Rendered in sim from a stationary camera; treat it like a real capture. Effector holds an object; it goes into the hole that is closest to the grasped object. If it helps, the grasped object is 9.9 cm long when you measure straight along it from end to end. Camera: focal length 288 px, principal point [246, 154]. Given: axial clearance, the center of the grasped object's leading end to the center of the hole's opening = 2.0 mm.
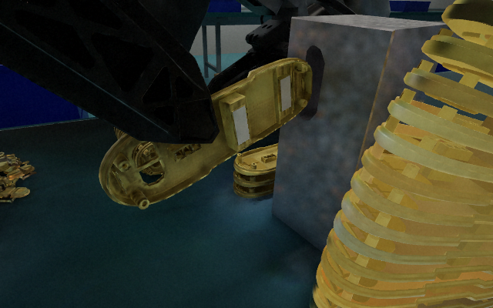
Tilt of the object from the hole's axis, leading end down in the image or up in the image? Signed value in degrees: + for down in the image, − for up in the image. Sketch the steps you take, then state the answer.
Leading end at [309, 80]
50 mm back along its center line: [227, 125]
If it were straight, that would be at [223, 100]
The difference has a component of 26.0 px down in the image
At about 2.62 px/mm, that's 26.0 / 2.62 = 9.9 mm
Its rear end leans asin(9.9 / 50) = 11° that way, so its leading end points up in the image
Answer: -11
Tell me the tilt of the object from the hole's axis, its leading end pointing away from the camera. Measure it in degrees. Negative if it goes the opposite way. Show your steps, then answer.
If it were straight, the object would be seen about 40° from end-on
It's seen about 45° from end-on
Its rear end leans 45 - 40 = 5° farther from the camera, so its leading end points closer to the camera
Answer: -5
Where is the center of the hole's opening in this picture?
[311, 86]
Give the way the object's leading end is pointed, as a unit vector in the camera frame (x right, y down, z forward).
[0.75, -0.48, 0.46]
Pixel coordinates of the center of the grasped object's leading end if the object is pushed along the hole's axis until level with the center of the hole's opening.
[312, 79]
